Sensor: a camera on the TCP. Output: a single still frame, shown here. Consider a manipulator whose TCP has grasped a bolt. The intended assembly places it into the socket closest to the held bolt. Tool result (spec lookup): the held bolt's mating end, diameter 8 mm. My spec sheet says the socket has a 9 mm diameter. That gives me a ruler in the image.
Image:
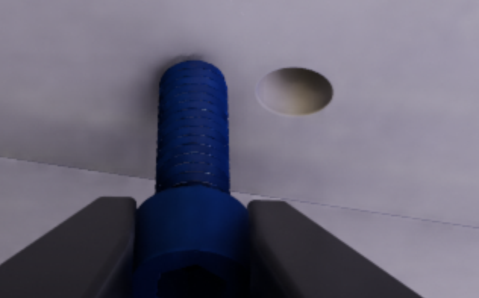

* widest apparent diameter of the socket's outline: 75 px
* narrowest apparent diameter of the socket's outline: 47 px
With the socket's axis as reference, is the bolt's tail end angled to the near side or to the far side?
near side
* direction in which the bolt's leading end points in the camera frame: [0.01, -0.65, 0.76]
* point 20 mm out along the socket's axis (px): (292, 235)
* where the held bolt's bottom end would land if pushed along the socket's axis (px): (194, 72)
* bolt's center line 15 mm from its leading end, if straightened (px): (182, 190)
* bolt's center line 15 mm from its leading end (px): (192, 183)
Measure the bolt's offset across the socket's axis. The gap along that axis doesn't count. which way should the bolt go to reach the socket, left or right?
right
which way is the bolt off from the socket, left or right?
left
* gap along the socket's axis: 1.9 mm
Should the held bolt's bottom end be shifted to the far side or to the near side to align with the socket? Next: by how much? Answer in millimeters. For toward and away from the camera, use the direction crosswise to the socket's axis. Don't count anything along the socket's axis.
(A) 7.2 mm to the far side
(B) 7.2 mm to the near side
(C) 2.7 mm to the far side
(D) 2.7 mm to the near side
C
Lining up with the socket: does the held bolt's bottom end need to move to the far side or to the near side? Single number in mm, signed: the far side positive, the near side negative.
2.7
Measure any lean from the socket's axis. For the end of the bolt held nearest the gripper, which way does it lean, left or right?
right
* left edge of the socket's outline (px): (257, 90)
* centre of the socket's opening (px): (294, 93)
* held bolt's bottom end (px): (193, 84)
